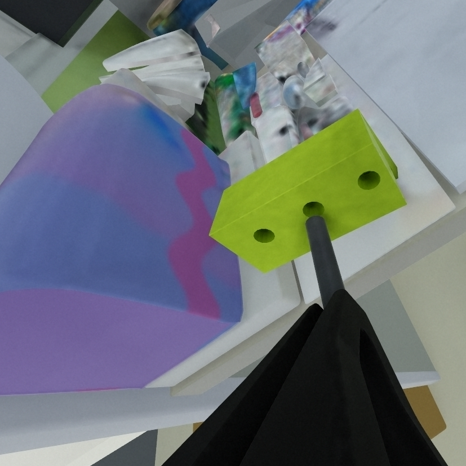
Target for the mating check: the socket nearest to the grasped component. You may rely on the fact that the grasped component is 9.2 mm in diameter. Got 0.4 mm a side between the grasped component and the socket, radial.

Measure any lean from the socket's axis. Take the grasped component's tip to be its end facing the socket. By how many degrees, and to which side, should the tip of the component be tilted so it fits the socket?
8° to the right
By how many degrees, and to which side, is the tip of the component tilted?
8° to the left
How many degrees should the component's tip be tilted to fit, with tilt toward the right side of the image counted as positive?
8°
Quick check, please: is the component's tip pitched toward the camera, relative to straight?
Yes
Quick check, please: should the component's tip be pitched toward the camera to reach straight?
No
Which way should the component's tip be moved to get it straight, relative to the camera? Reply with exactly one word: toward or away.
away
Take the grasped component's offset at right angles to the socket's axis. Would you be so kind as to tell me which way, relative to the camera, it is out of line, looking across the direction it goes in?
Away from the camera
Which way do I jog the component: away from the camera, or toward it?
toward
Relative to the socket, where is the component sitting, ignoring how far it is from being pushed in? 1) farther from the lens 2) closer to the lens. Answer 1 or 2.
1
